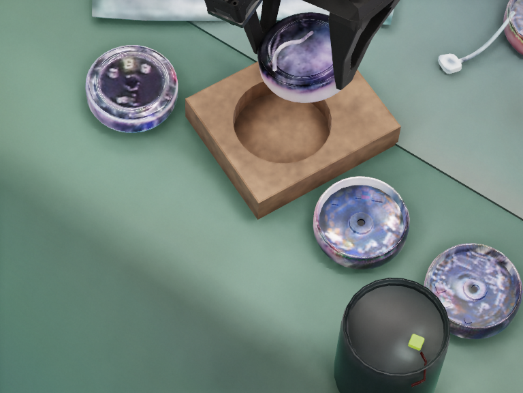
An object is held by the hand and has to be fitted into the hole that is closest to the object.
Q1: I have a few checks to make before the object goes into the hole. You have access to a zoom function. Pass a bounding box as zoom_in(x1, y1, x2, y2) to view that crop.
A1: zoom_in(190, 10, 410, 230)
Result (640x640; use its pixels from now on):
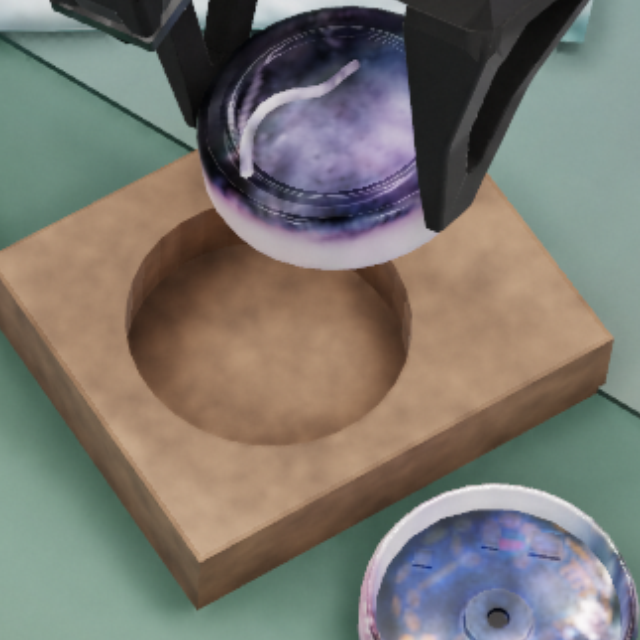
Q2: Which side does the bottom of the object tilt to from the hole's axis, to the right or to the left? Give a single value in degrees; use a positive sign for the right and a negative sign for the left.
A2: +10
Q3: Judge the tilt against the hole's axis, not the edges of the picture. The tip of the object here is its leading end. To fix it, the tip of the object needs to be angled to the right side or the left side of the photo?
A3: It needs to be angled to the left side.
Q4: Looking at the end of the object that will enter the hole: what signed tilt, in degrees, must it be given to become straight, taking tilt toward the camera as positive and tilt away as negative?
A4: -4°
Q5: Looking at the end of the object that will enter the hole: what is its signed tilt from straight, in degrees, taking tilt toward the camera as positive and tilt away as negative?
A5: 4°
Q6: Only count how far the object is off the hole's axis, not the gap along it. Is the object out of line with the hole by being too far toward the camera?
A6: No
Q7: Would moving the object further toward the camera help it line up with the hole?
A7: Yes
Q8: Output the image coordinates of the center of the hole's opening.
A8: [268, 320]
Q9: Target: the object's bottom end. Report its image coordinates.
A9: [345, 160]
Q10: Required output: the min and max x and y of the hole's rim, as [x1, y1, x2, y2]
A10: [125, 199, 411, 445]
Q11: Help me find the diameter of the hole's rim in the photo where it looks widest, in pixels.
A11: 287
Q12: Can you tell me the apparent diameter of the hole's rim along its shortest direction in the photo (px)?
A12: 245
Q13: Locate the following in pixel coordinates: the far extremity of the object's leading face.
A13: [355, 52]
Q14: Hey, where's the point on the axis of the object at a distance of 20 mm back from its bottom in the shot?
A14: [335, 104]
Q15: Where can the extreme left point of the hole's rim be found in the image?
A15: [125, 308]
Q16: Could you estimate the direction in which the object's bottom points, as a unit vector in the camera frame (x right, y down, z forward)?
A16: [0.13, 0.55, 0.82]
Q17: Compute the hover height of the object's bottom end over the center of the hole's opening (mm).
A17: 55.9
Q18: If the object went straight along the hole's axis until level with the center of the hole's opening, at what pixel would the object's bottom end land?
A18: [332, 289]
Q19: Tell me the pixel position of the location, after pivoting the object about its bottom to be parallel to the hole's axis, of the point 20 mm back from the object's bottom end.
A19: [350, 110]
